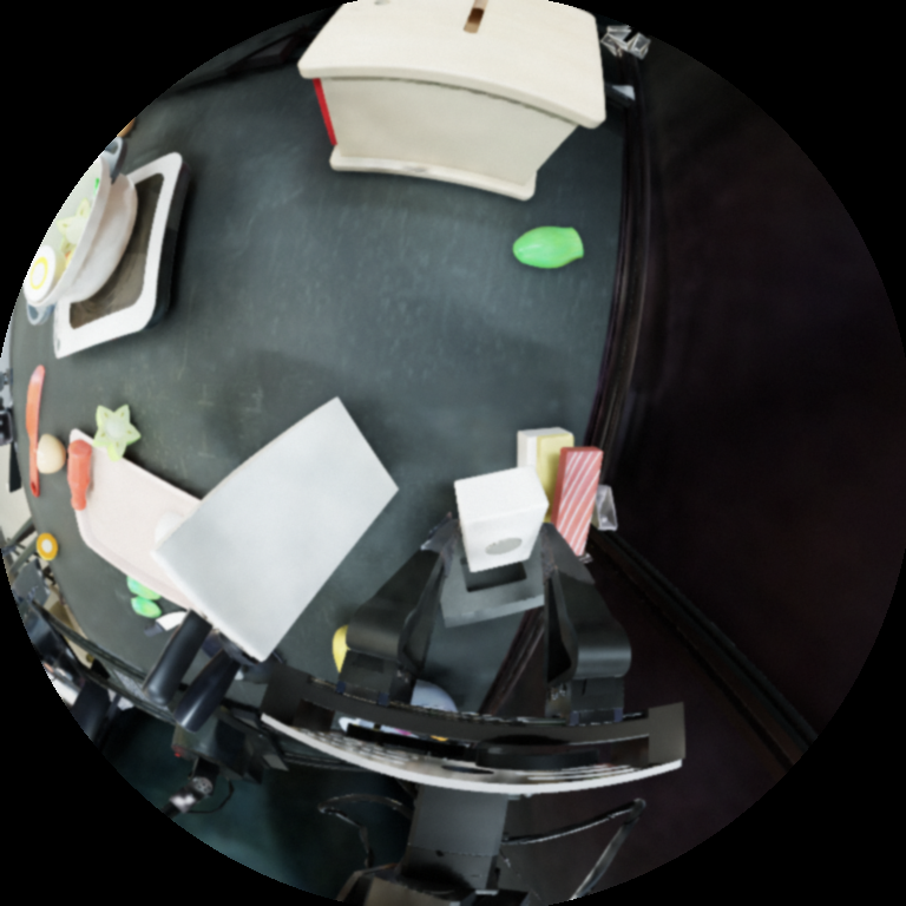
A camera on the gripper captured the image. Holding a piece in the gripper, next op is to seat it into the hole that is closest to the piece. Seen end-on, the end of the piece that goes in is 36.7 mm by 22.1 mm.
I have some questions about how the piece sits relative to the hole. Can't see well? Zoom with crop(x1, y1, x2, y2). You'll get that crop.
crop(390, 420, 590, 620)
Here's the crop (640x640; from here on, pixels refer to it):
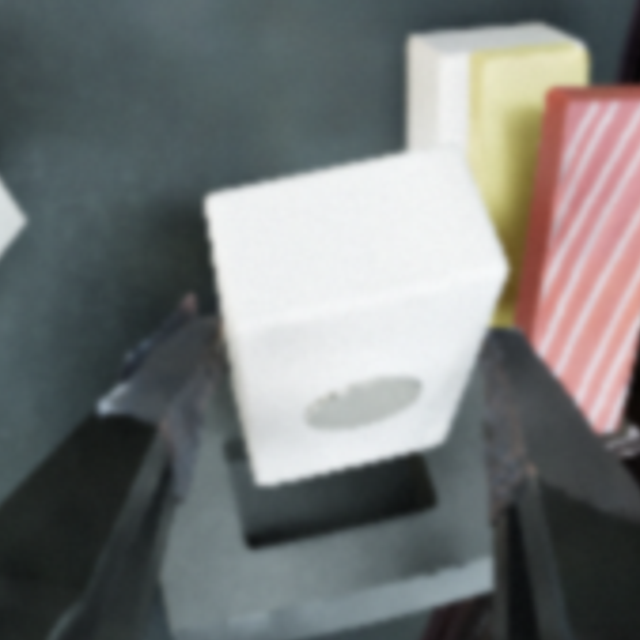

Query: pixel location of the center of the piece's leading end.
[338, 415]

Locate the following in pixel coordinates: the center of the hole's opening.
[330, 475]

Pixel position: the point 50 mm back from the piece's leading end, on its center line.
[349, 300]

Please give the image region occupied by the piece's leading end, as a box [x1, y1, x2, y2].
[233, 344, 445, 489]

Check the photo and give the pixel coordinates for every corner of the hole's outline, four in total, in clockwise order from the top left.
[221, 441], [406, 402], [440, 507], [246, 551]

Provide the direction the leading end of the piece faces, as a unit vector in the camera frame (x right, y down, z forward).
[0.08, 0.61, 0.79]

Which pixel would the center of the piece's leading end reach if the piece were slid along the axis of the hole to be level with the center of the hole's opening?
[334, 429]

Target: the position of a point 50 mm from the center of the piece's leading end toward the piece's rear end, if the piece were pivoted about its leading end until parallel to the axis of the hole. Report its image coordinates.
[373, 285]

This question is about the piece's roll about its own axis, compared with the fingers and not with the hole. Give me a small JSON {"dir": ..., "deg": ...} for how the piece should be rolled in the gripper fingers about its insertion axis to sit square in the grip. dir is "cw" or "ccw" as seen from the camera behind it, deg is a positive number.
{"dir": "cw", "deg": 18}

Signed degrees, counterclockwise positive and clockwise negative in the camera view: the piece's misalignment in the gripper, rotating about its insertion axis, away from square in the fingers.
18°

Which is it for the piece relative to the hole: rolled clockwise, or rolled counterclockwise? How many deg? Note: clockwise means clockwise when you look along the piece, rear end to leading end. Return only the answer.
clockwise, 1°

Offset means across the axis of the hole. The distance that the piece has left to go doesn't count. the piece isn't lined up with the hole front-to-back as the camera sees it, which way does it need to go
forward, toward the camera

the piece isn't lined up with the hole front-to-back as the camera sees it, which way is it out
back, away from the camera

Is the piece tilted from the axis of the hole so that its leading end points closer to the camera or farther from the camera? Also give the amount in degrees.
farther, 4°

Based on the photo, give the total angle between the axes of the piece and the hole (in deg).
5°
